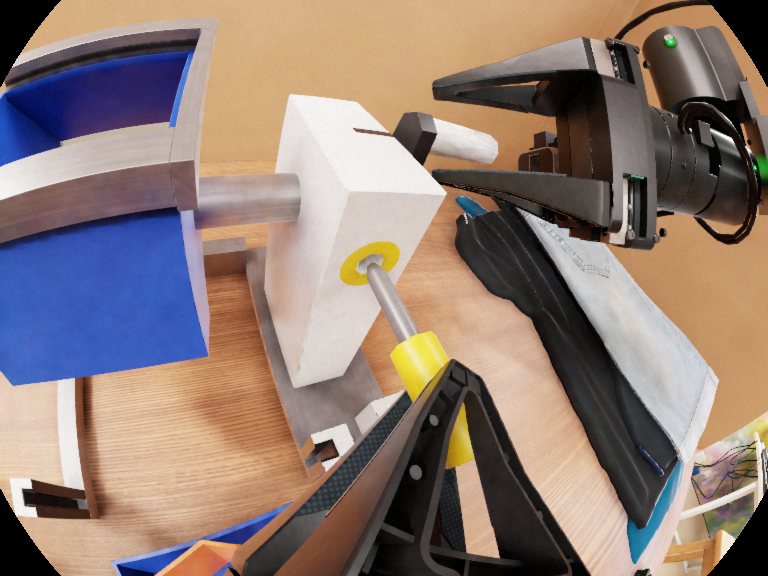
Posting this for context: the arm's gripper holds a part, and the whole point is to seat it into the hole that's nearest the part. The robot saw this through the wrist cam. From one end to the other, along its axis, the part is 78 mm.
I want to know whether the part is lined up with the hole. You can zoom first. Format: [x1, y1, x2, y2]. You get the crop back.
[330, 210, 430, 310]
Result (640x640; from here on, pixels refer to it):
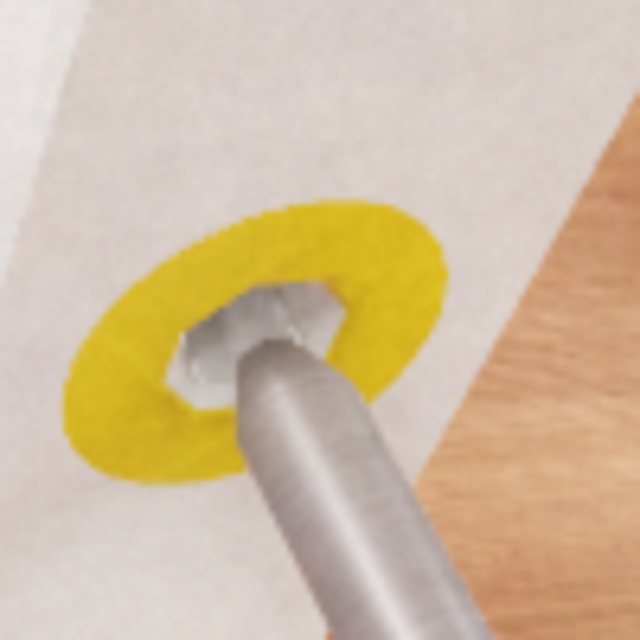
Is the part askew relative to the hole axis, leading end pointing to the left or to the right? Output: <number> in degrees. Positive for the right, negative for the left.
1
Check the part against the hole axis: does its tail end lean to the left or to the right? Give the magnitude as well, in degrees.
left, 1 degree
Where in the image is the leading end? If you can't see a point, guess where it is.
(266,357)
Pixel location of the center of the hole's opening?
(257,350)
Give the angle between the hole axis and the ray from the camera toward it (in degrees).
57 degrees
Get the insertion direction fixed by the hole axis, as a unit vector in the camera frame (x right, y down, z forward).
[-0.43, -0.77, 0.47]
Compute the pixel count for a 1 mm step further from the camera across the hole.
8.8
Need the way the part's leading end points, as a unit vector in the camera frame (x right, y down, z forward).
[-0.40, -0.77, 0.50]
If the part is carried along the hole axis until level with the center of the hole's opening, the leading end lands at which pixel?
(259,344)
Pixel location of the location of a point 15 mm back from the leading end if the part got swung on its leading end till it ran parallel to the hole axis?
(372,549)
